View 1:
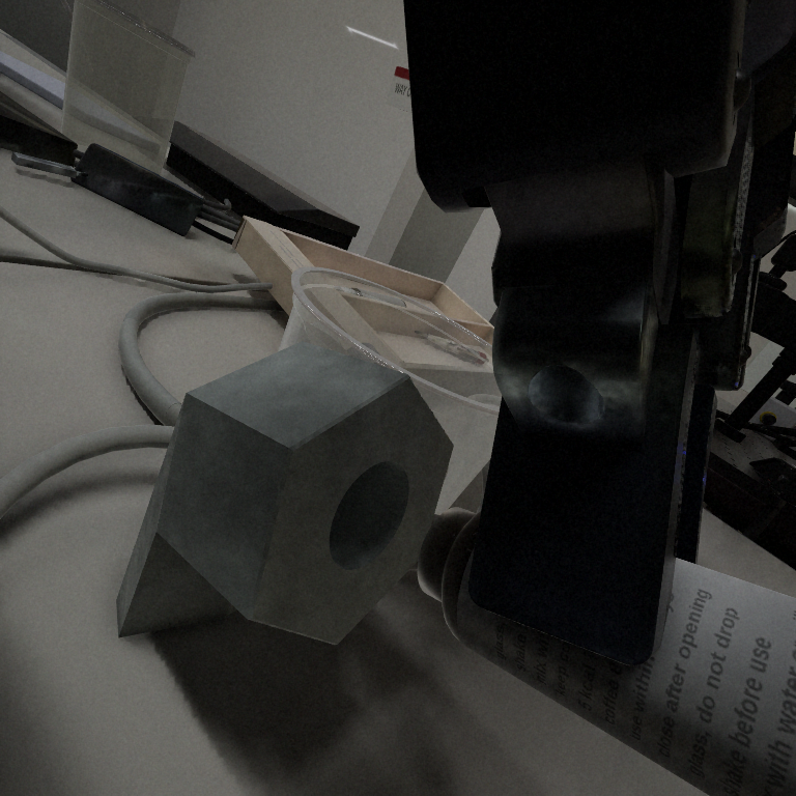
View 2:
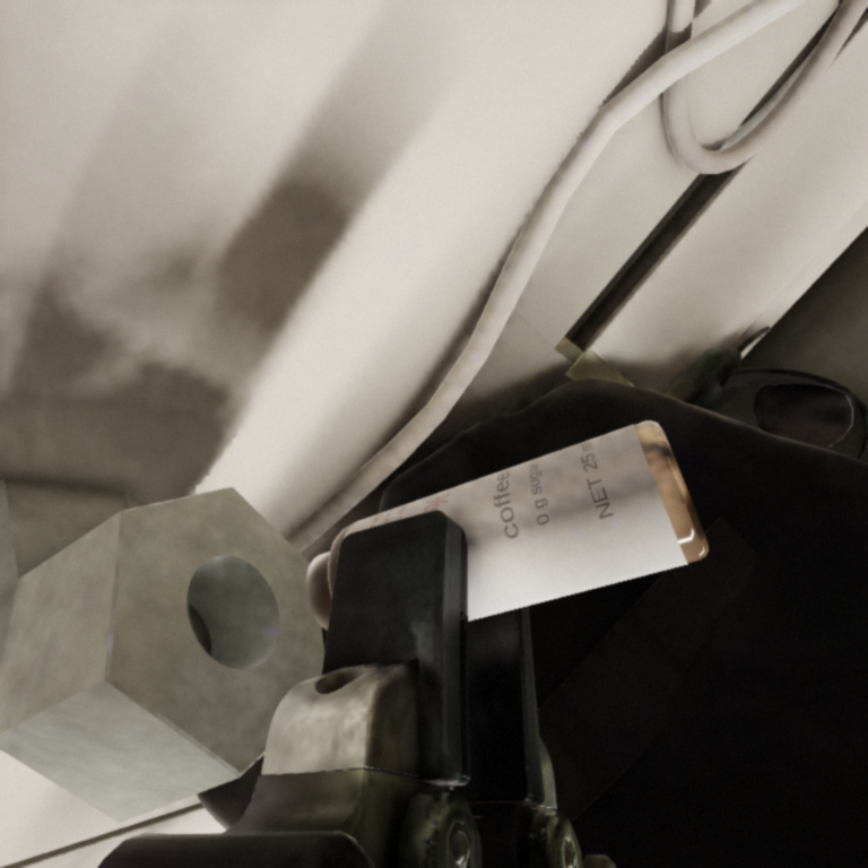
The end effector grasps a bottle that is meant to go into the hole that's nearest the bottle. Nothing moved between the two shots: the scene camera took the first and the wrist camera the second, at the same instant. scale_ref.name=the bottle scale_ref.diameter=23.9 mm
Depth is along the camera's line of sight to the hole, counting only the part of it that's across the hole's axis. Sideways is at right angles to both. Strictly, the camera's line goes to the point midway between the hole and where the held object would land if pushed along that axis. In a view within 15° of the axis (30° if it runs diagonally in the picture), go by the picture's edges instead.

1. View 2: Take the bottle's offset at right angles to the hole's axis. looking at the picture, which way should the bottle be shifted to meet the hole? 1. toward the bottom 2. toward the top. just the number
2

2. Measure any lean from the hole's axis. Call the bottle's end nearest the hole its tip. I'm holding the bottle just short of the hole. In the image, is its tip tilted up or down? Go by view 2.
Up

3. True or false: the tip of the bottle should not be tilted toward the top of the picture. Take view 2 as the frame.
True

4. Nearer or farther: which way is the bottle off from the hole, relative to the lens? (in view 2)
Farther

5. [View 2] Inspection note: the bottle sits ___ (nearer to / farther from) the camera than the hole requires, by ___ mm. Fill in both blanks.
Farther from, 2.8 mm

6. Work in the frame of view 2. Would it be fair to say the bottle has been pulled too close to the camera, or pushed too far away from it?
pushed
